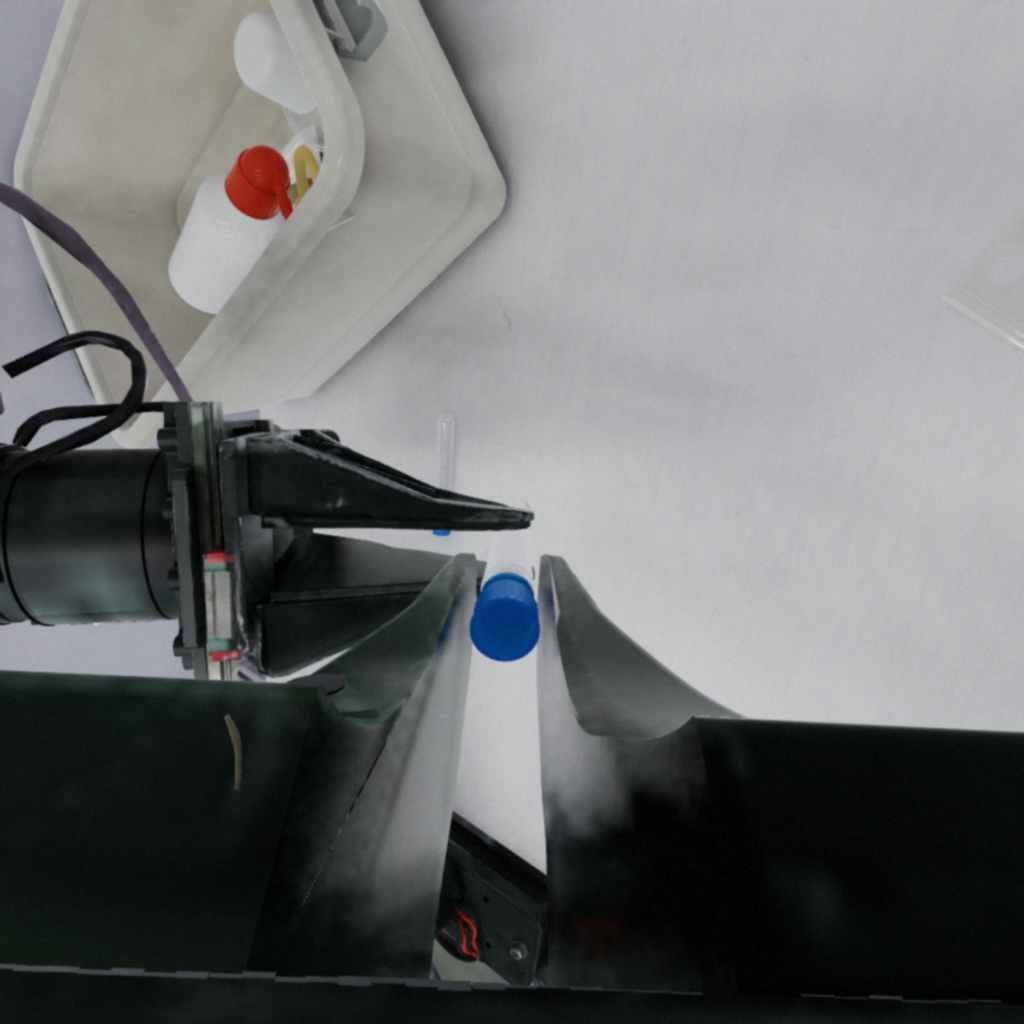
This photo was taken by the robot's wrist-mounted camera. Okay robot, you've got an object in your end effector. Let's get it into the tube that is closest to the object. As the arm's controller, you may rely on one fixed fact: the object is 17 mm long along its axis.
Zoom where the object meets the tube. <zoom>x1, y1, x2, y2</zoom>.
<zoom>420, 520, 580, 680</zoom>
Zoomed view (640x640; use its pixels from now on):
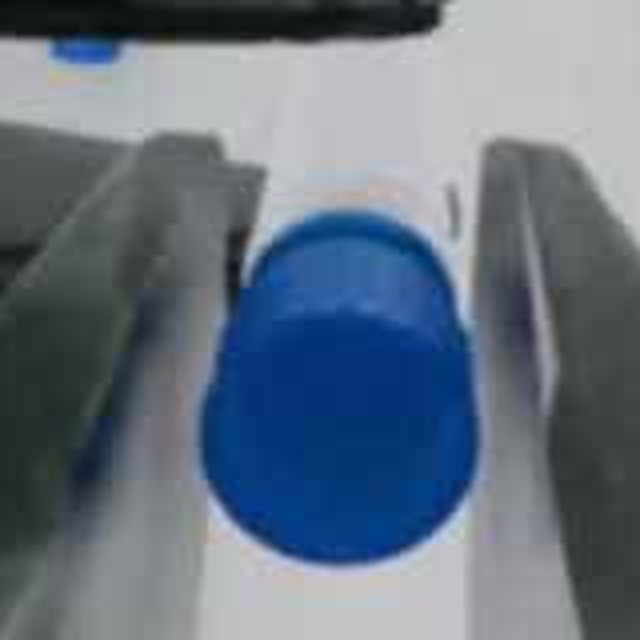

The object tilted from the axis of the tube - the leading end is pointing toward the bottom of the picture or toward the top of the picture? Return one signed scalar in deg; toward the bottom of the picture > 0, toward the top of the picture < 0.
-8

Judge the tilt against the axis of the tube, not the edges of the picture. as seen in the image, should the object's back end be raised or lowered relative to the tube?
it should be raised.

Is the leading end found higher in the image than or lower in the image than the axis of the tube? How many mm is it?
2.6 mm higher

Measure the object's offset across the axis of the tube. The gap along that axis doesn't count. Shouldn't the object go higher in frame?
No

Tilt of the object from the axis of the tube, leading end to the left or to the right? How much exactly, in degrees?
1° right
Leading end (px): (350,298)
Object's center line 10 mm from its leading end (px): (343,379)
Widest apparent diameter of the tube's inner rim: 201 px
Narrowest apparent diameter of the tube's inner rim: 192 px
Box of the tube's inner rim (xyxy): [250, 181, 450, 377]
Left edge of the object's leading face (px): (244,297)
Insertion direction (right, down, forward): [0.01, -0.14, 0.99]
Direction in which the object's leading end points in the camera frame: [0.03, -0.27, 0.96]

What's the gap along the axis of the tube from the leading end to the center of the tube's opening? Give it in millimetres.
Hard to tell from nearly end-on: about 1 to 18 mm. A side view would settle it.
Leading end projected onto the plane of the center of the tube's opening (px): (355,236)
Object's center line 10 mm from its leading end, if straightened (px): (346,353)
